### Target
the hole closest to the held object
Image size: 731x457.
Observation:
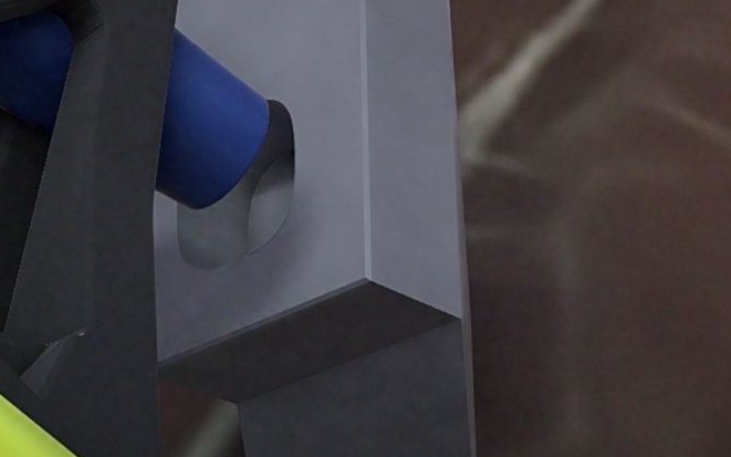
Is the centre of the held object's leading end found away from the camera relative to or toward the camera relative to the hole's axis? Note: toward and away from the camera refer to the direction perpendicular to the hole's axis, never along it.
Toward
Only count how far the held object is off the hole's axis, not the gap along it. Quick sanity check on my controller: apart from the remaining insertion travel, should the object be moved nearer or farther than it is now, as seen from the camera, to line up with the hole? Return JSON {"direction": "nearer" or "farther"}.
{"direction": "farther"}
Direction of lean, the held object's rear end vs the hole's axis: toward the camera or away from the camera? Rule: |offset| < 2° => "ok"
Away
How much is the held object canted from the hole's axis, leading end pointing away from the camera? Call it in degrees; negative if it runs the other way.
-12
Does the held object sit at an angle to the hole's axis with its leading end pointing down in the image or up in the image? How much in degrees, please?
7° down
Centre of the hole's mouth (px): [234, 184]
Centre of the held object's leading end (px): [226, 152]
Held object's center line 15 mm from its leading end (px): [126, 88]
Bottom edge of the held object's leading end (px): [191, 210]
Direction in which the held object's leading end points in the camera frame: [0.71, 0.51, 0.48]
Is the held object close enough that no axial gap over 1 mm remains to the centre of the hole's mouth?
No
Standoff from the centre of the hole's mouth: 14.0 mm
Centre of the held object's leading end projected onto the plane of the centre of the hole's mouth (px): [308, 189]
